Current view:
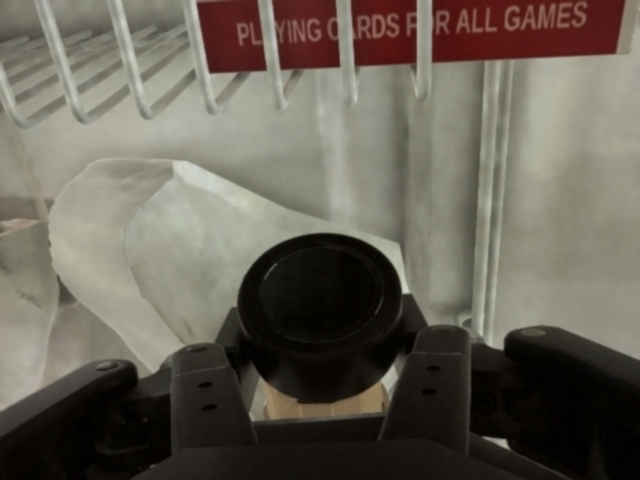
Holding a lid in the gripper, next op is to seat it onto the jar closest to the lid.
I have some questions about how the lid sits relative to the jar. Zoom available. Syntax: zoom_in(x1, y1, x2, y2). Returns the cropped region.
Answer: zoom_in(180, 200, 460, 480)
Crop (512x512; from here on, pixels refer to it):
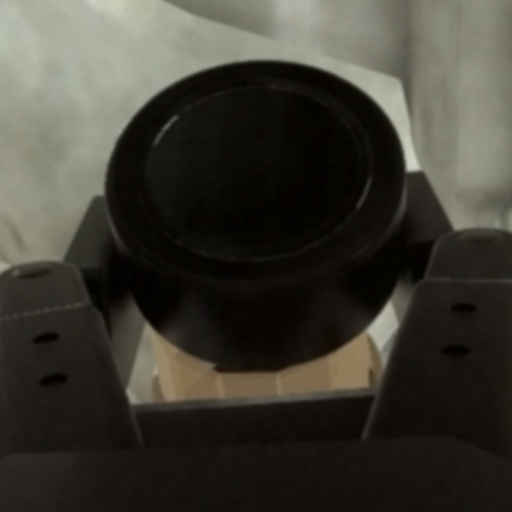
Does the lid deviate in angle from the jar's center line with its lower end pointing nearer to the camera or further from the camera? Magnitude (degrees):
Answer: Further, 16.0°
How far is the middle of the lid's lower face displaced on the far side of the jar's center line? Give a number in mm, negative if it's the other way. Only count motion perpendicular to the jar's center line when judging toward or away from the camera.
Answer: -7.6
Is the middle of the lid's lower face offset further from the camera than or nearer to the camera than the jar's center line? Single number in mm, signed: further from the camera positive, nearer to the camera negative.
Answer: -7.6
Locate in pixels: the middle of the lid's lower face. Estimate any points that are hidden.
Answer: (263, 244)
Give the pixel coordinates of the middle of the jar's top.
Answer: (257, 298)
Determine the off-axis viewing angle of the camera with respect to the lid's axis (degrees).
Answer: 36.0°
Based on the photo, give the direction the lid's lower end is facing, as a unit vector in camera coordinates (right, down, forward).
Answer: [0.08, 0.71, 0.70]
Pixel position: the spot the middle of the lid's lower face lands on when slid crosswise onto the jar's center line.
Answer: (248, 217)
